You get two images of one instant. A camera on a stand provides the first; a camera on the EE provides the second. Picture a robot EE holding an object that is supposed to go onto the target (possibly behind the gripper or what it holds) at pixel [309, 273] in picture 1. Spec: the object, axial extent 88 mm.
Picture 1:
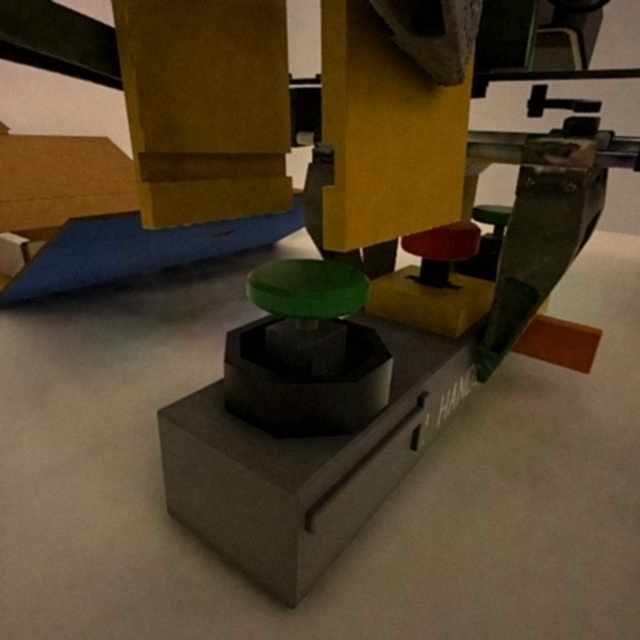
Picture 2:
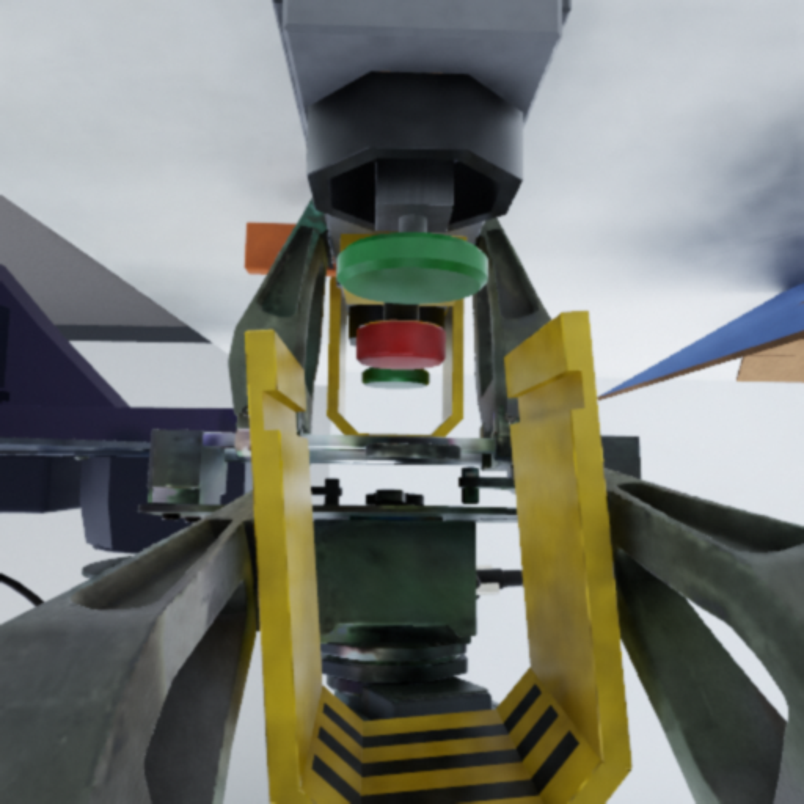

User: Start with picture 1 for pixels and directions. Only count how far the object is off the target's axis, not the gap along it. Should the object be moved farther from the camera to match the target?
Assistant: Yes

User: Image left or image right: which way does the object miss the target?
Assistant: Image left

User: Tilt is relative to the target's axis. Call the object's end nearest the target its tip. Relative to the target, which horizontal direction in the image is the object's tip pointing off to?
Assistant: Right

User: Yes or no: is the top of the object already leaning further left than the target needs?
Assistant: yes

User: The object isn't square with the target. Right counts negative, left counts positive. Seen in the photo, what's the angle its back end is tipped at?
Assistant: 3°

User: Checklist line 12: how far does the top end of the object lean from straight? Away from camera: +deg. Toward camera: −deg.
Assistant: 3°

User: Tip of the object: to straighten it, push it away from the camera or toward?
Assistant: Away
